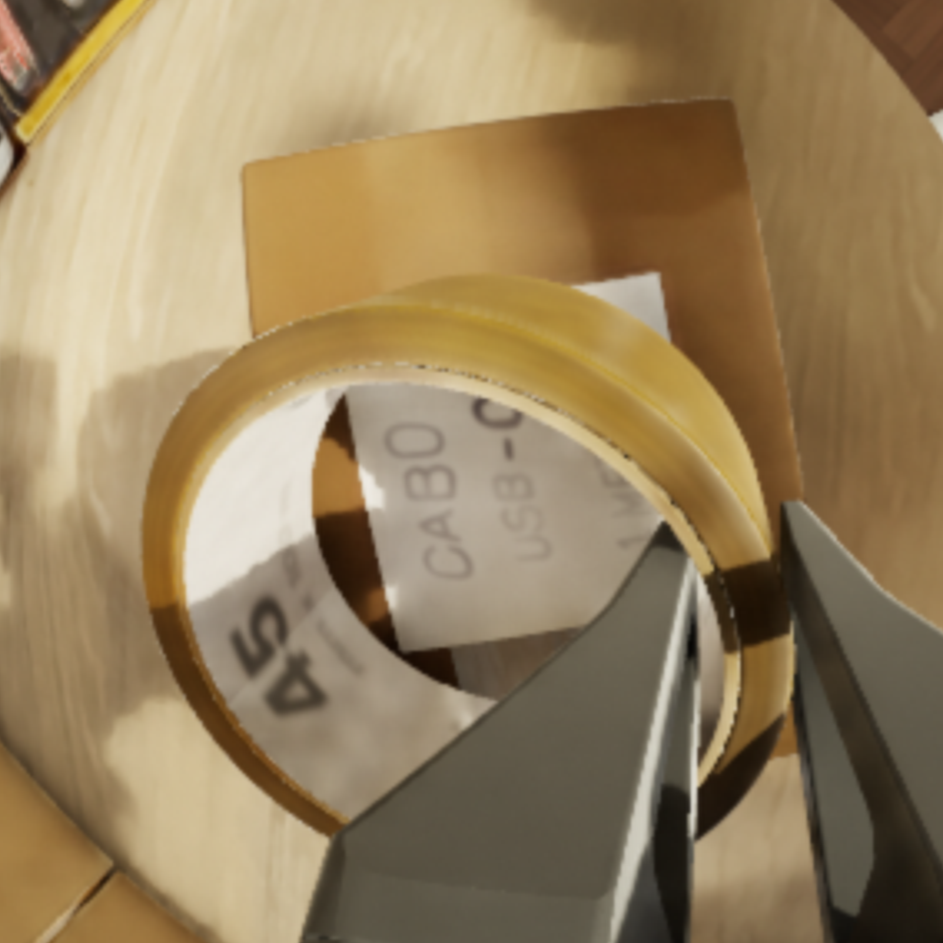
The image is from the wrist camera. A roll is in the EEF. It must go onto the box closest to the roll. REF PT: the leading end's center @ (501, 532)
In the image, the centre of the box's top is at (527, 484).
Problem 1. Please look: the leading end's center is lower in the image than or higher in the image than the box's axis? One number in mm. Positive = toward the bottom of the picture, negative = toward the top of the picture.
7
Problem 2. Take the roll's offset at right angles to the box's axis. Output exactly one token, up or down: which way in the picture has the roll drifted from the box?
down
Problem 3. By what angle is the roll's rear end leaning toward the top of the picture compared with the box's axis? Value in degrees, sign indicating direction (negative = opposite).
-11.5
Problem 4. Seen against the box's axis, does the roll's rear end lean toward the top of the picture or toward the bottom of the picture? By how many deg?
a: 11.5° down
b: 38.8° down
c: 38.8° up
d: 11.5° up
a
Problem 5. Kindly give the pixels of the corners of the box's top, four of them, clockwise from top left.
(242, 164), (734, 96), (836, 751), (361, 818)
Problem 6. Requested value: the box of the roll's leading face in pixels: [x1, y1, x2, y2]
[271, 273, 763, 737]
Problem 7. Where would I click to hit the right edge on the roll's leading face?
(763, 543)
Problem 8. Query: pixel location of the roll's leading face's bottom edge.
(523, 736)
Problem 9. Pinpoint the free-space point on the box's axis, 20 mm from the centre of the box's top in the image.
(518, 501)
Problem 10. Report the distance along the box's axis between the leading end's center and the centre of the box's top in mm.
Hard to tell when looking along the axis: about 11 to 28 mm. A look from the side would help.
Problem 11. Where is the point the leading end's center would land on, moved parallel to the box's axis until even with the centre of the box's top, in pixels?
(510, 516)
